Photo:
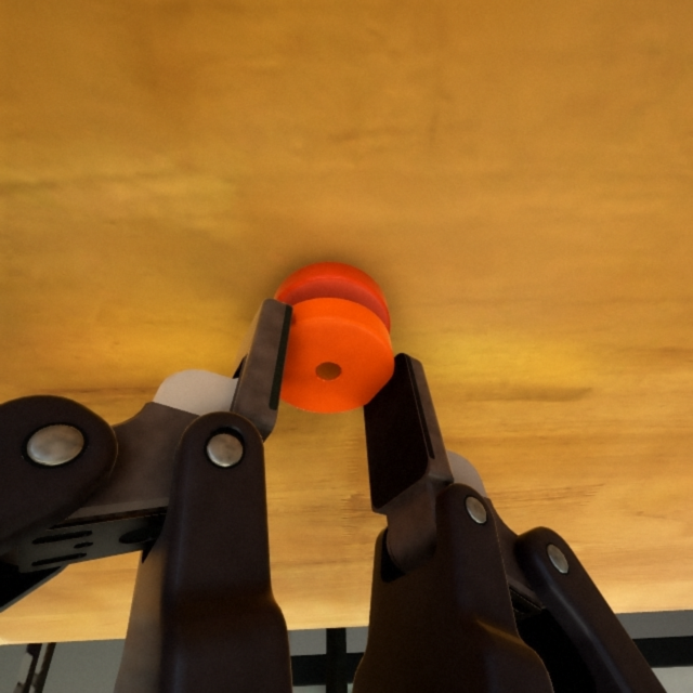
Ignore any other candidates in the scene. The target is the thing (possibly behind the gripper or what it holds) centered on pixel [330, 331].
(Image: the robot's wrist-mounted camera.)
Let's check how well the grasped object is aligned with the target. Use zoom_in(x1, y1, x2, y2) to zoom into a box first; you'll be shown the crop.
zoom_in(240, 240, 450, 450)
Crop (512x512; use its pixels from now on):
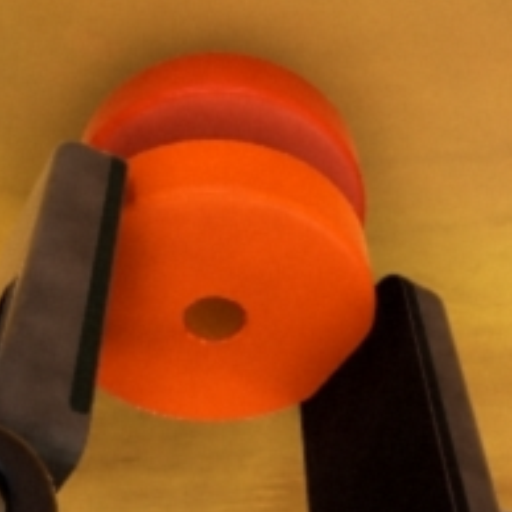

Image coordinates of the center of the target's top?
[218, 222]

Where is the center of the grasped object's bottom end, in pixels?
[214, 264]

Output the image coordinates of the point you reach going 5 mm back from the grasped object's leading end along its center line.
[214, 292]

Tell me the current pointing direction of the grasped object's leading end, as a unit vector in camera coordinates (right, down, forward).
[-0.03, -0.65, 0.76]

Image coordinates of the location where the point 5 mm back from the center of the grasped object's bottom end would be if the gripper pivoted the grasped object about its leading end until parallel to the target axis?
[214, 291]

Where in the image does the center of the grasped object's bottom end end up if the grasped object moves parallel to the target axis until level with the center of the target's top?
[214, 243]

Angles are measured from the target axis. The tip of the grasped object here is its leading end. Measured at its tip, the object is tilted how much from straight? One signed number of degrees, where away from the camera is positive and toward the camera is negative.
-2.9°

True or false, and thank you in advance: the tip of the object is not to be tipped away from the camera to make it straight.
False

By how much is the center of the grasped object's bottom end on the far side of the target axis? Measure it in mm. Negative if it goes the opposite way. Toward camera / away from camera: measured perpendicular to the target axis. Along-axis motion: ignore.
+3

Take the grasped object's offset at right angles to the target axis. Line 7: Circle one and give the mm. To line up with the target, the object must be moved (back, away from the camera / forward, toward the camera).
Forward, toward the camera, 3 mm

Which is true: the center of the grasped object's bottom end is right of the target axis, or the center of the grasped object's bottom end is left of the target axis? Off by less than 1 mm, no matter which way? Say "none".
none

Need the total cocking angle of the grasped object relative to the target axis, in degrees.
2.9
